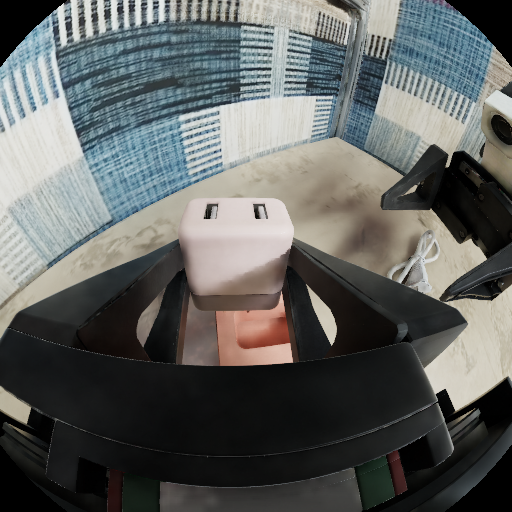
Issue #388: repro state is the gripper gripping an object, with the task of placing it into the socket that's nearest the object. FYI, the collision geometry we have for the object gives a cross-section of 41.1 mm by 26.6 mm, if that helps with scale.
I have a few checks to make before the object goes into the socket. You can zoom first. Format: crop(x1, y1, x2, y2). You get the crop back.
crop(140, 140, 370, 370)
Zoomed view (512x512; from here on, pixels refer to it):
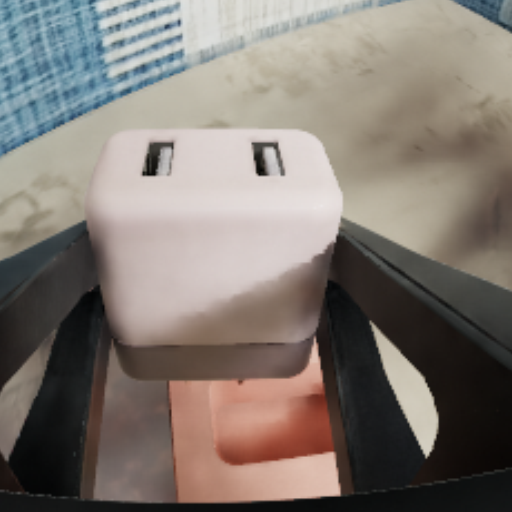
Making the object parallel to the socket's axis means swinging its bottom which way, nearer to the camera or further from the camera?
Further
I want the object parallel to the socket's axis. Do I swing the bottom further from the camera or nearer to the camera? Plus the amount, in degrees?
12 deg further
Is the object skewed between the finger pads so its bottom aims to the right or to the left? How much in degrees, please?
0 deg
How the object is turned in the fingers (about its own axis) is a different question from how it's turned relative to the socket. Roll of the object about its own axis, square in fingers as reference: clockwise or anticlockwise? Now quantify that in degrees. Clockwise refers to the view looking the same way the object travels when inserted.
1 deg anticlockwise
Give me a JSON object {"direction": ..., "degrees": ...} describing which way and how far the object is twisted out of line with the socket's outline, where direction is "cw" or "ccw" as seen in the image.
{"direction": "cw", "degrees": 4}
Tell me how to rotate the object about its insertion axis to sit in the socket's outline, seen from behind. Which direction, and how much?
Counterclockwise, 4 degrees
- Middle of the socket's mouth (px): x=285, y=411
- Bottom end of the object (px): x=214, y=377
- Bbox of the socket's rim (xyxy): [206, 359, 366, 467]
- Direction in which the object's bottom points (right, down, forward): [-0.06, 0.75, 0.65]
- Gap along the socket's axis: 23.6 mm
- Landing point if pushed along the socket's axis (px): x=216, y=408
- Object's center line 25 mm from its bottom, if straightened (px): x=211, y=330
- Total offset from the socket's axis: 20.2 mm
